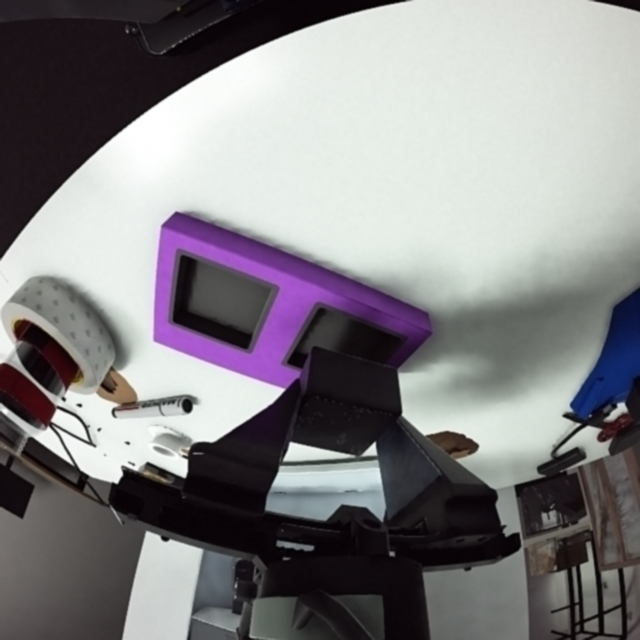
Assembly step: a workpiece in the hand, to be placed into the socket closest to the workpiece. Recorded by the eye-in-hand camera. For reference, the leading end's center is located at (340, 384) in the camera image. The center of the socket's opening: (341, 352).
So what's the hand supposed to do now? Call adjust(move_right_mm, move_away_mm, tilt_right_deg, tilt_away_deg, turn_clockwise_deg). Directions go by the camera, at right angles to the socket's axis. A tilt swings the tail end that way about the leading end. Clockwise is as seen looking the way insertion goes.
adjust(-0.5, -8.2, 0, 3, 6)
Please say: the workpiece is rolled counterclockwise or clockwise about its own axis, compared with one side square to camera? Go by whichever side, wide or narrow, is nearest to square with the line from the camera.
clockwise
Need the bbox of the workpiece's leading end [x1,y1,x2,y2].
[289, 343, 398, 415]
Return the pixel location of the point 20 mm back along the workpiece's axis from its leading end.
(339, 413)
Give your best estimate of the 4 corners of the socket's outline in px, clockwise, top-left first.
(319, 306), (402, 338), (357, 386), (286, 363)
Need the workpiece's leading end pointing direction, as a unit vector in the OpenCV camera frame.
[0.08, -0.64, 0.77]
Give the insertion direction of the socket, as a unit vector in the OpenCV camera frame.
[0.08, -0.68, 0.73]
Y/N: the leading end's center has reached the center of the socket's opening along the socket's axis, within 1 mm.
no
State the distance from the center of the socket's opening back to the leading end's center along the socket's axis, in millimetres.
17
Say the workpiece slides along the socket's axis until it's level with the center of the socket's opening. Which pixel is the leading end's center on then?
(341, 361)
